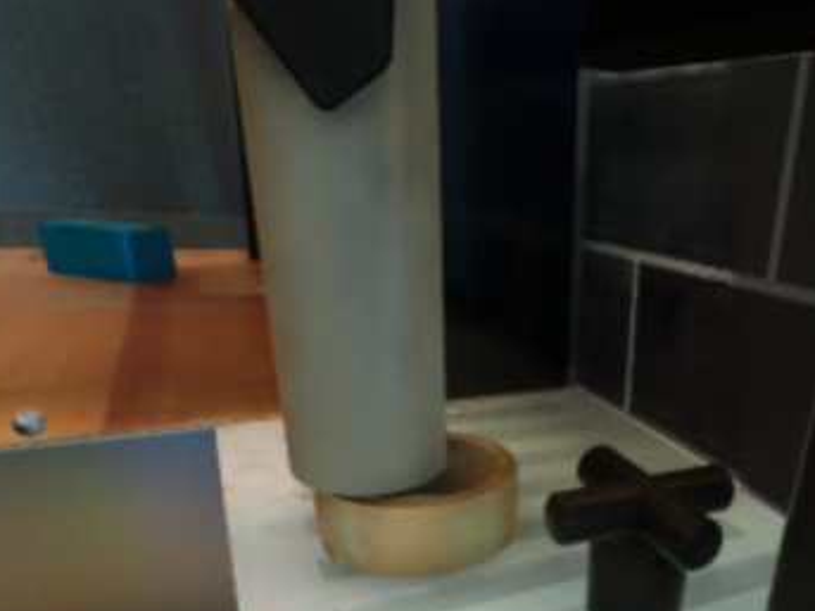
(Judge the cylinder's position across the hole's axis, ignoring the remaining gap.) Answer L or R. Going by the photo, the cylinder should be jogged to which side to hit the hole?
R
